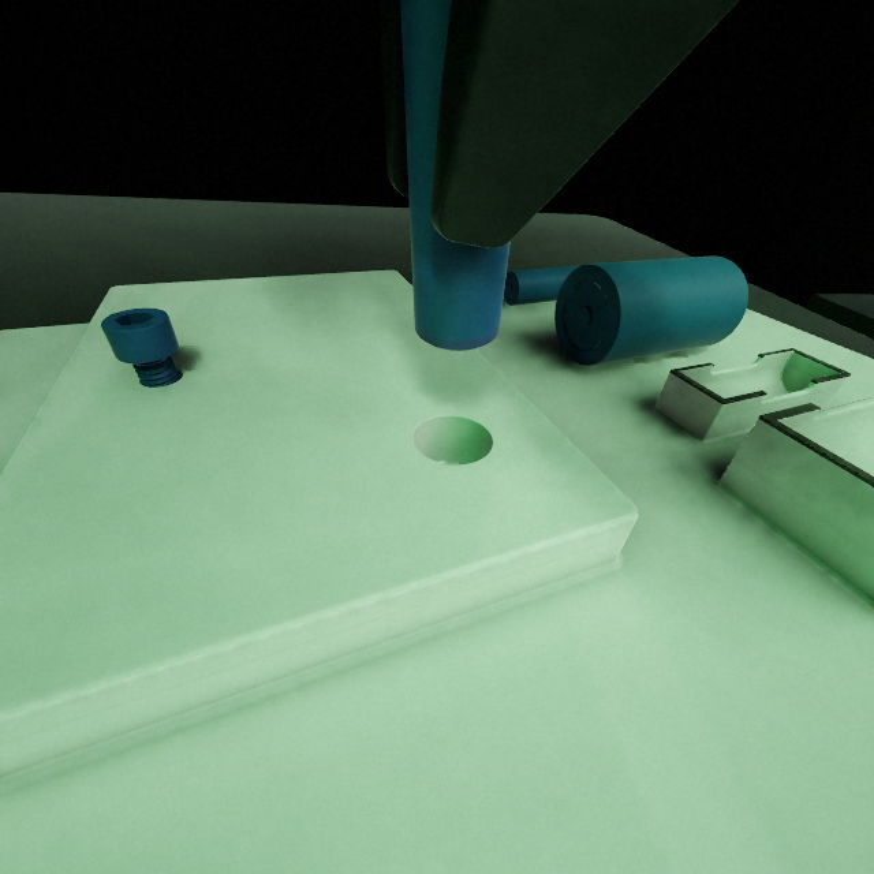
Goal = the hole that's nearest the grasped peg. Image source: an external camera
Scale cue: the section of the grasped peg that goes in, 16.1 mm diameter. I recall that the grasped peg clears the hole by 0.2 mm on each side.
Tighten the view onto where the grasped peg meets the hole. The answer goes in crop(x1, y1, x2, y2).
crop(220, 160, 590, 530)
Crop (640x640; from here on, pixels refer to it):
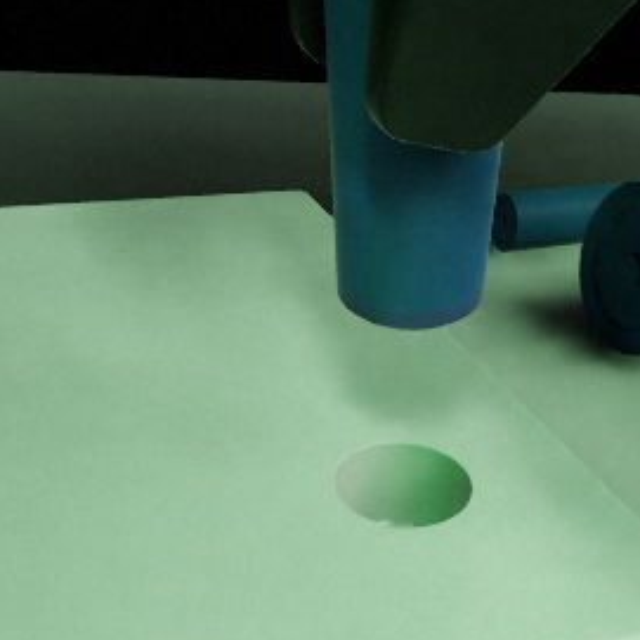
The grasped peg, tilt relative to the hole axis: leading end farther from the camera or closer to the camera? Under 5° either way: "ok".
Farther
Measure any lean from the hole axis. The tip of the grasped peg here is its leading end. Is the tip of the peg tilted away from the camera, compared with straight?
Yes
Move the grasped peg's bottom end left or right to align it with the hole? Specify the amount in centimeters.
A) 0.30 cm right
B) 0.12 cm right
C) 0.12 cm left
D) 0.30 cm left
B
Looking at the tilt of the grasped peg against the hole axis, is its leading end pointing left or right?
Right
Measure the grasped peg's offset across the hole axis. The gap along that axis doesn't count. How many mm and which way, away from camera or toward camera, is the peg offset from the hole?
5.0 mm away from the camera.
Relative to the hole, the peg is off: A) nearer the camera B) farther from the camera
B
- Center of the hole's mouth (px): (403, 480)
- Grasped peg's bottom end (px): (409, 290)
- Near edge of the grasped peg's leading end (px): (406, 333)
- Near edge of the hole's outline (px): (399, 525)
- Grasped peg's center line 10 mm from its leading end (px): (414, 203)
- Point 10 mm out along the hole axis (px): (409, 411)
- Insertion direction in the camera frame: [-0.05, 0.79, 0.61]
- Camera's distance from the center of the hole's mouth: 9.0 cm
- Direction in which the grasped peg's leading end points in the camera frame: [-0.01, 0.69, 0.72]
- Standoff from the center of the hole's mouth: 2.24 cm
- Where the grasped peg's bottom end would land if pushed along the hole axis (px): (395, 456)
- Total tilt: 9.1°
